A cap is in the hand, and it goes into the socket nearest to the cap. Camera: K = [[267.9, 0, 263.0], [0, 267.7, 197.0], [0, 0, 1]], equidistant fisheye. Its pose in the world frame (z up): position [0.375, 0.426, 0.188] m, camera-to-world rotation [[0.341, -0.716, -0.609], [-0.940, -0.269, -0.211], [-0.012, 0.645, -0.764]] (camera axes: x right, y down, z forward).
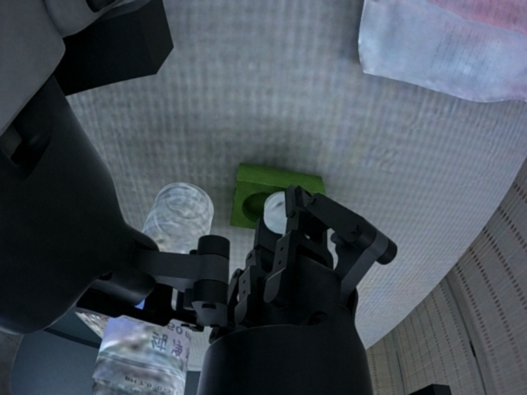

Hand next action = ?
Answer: Swing the cap's tail end 9 degrees away from the viewer, pivoting on its leading end. Move the cap 16.2 mm to the left and 3.9 mm away from the viewer. Then guide it straight in.

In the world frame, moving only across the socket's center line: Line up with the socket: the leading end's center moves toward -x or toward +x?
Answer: -x

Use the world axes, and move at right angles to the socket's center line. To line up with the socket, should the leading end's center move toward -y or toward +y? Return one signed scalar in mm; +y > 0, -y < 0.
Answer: 13.5

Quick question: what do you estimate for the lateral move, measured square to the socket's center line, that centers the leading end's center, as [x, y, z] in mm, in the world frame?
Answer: [-9.8, 13.5, 0.0]

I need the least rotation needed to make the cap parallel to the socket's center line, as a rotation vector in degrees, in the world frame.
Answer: [5, -8, 0]

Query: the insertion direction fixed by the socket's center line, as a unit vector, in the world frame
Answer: [0.00, 0.00, -1.00]

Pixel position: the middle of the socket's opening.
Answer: (263, 208)

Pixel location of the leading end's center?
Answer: (283, 207)

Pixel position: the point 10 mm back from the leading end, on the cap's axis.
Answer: (283, 214)

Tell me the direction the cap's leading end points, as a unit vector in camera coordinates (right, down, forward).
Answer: [0.04, -0.52, 0.85]

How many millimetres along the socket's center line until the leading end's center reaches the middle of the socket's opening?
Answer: 3.2 mm

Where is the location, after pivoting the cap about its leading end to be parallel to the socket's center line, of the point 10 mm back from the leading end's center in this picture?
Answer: (283, 216)

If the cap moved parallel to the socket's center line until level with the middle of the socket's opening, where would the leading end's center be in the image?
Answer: (283, 205)
